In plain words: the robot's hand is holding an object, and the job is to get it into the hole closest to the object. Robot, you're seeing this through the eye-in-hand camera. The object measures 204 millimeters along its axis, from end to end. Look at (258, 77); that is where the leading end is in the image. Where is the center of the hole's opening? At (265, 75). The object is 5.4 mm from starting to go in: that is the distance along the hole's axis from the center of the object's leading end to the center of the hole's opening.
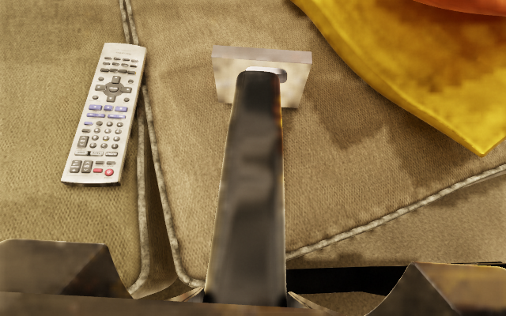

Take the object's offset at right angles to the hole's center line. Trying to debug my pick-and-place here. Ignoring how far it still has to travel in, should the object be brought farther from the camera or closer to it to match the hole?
Farther
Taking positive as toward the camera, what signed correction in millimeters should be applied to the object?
-3.1 mm
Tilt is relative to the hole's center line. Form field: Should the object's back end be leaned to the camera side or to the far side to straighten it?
The back end should be leaned 6° to the far side.
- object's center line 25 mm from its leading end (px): (257, 95)
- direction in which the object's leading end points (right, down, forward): [0.05, -0.85, 0.52]
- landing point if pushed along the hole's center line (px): (258, 72)
